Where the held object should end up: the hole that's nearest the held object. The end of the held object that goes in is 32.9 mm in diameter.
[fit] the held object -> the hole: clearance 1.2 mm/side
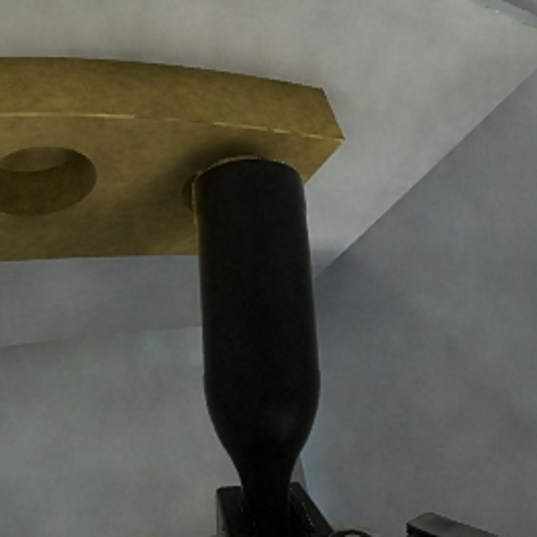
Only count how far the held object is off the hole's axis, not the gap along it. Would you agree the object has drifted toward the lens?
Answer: Yes

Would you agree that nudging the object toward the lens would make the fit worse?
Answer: Yes

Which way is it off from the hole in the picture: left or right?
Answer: Right

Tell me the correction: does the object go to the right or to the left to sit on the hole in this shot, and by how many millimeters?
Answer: To the left, 5 millimeters

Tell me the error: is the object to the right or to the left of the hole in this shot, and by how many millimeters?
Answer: To the right, 5 millimeters

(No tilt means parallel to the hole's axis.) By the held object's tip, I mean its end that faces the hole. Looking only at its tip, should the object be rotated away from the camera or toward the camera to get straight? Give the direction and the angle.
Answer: Away from the camera, 8°

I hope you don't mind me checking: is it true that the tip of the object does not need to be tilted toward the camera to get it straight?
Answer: Yes

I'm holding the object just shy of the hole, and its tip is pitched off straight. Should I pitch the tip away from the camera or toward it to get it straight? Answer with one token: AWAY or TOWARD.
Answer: AWAY

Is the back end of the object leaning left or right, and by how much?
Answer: Left, 10°
